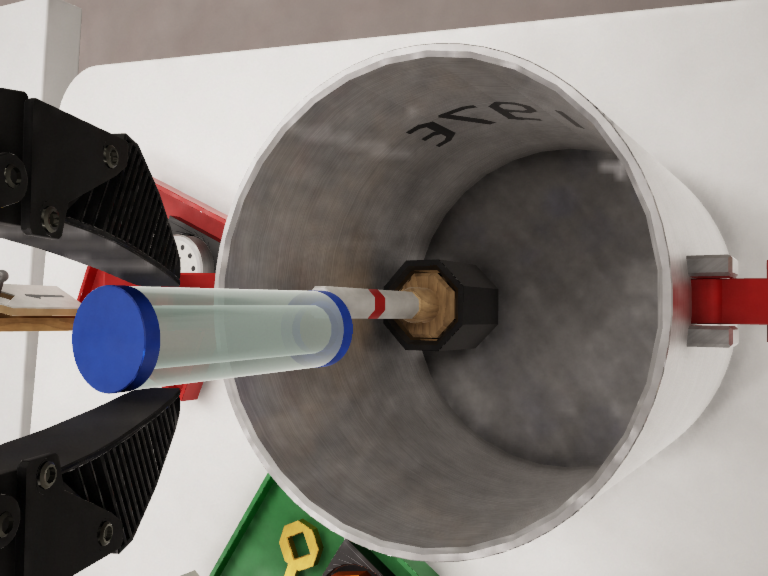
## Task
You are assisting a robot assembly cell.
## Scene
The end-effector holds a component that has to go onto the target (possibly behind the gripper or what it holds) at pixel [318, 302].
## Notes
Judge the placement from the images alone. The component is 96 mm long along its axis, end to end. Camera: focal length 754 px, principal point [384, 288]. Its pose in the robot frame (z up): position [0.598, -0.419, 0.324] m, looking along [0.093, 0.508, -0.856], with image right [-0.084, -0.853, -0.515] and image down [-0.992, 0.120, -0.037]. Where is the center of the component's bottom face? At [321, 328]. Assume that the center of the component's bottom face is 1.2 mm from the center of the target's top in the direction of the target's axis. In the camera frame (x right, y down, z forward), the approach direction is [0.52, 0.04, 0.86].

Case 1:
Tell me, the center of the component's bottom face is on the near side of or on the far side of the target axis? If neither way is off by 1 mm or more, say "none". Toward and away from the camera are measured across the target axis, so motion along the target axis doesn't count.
near side
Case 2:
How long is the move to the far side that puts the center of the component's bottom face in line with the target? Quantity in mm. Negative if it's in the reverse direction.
2
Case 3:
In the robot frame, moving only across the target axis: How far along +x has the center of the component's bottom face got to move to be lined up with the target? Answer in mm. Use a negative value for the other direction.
10
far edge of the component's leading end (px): [290, 328]
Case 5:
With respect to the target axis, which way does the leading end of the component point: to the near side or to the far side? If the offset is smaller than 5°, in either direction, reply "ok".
ok
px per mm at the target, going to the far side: 2.2
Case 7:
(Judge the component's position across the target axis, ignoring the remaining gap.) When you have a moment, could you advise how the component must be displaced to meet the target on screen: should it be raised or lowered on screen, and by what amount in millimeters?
Raised, 10 mm
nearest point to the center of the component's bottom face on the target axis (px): [316, 302]
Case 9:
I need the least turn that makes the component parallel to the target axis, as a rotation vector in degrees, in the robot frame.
[-1, 1, 0]
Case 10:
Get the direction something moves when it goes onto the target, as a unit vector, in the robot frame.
[0.00, 0.00, -1.00]
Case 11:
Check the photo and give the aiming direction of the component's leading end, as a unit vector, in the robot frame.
[0.02, 0.01, -1.00]
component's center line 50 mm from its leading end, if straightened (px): [226, 330]
